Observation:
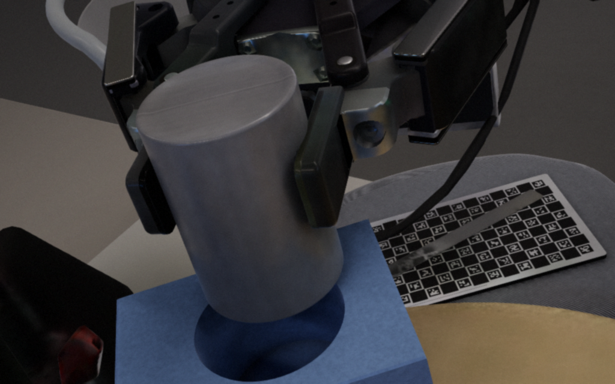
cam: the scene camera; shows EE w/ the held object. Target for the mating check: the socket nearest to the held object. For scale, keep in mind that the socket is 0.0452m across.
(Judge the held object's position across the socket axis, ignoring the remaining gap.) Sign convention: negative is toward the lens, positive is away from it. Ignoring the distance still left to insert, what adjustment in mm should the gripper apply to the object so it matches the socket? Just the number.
-17.0

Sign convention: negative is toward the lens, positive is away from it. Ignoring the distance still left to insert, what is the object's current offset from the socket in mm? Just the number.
17.0

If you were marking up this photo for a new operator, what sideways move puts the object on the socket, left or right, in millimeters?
Left, 6.3 mm

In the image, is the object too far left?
No

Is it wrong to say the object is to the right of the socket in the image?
No
